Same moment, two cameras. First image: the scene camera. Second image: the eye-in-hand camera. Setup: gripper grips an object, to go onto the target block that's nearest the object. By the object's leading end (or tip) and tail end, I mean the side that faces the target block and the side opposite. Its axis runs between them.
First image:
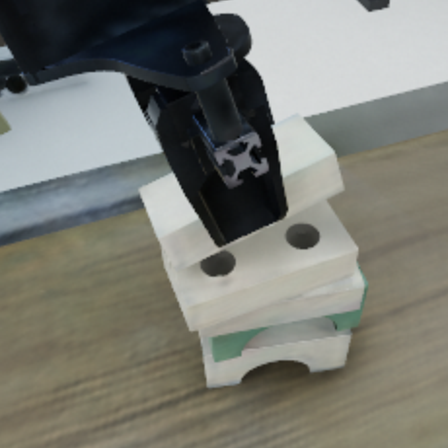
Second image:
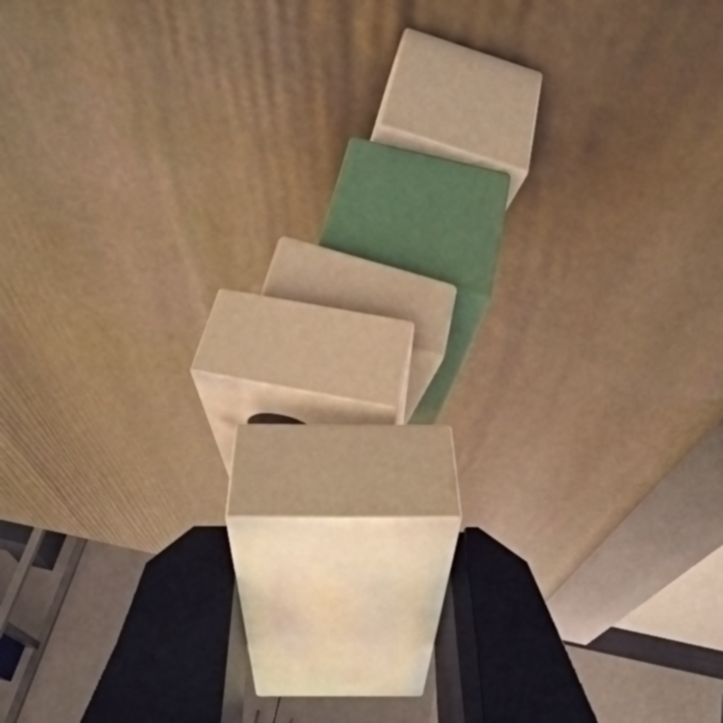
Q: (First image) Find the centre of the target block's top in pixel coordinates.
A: (258, 243)
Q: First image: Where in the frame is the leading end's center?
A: (246, 206)
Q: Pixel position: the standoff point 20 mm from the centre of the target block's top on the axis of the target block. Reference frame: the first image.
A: (258, 201)
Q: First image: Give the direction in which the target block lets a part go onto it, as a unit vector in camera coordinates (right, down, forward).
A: [0.03, 0.65, 0.76]
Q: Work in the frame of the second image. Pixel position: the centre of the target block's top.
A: (303, 472)
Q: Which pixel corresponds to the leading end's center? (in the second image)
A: (341, 535)
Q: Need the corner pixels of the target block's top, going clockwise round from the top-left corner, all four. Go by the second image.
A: (186, 368), (398, 409), (385, 545), (239, 515)
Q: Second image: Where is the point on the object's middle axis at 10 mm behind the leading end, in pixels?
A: (341, 592)
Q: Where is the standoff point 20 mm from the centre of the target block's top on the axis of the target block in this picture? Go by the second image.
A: (272, 589)
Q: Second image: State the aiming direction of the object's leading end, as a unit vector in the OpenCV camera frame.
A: [-0.02, -0.73, 0.68]
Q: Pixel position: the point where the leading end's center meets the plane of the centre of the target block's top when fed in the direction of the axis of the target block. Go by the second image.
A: (353, 481)
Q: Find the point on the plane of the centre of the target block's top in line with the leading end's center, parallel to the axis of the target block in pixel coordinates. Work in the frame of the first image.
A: (246, 226)
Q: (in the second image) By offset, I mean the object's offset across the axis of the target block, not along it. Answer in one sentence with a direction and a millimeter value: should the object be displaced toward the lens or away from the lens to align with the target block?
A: It should be displaced 1.6 mm away from the lens.
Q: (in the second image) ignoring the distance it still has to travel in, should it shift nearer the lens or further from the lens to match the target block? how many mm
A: further from the lens, 1.6 mm
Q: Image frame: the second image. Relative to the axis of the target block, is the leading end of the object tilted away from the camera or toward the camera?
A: Away
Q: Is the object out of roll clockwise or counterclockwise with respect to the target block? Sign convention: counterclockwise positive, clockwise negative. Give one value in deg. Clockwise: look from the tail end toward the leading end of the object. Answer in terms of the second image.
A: 0
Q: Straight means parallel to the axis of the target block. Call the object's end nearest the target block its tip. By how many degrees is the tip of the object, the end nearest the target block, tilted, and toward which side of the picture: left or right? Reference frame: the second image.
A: 11° to the left
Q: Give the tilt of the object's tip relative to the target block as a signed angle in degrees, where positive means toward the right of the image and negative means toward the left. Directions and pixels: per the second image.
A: -11°
